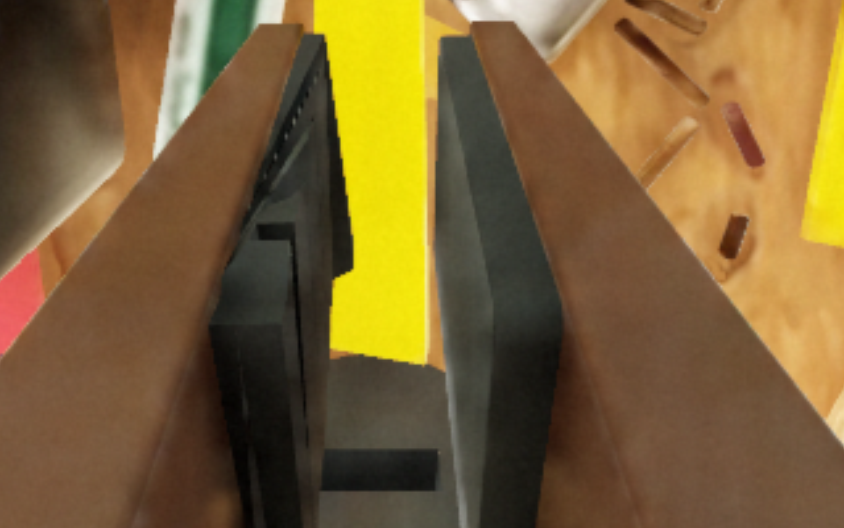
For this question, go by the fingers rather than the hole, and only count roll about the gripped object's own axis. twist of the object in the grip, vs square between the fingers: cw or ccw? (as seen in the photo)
cw

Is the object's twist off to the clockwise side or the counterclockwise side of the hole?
clockwise

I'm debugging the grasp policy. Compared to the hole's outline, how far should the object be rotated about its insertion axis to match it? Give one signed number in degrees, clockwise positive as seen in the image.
-12°

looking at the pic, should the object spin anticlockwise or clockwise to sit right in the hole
anticlockwise

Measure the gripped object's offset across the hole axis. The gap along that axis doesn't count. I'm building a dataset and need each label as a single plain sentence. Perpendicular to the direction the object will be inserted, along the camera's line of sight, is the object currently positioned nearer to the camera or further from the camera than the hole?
It is positioned further from the camera.

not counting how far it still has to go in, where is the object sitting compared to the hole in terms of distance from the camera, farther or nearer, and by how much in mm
farther, 4 mm

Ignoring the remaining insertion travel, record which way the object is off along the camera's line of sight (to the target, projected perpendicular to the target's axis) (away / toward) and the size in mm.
Away, 4 mm
